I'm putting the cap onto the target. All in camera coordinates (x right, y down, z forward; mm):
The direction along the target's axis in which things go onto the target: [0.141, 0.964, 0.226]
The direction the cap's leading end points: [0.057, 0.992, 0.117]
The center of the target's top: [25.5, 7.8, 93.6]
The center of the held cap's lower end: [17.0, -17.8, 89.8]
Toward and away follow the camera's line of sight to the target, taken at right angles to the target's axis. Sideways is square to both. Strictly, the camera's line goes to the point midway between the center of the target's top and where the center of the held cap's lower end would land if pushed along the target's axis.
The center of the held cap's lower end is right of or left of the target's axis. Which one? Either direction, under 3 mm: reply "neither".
left
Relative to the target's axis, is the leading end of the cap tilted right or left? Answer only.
left
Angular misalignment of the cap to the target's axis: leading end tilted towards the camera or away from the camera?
towards
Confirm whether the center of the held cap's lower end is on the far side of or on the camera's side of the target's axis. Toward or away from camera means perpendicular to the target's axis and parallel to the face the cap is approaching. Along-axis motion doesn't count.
far side
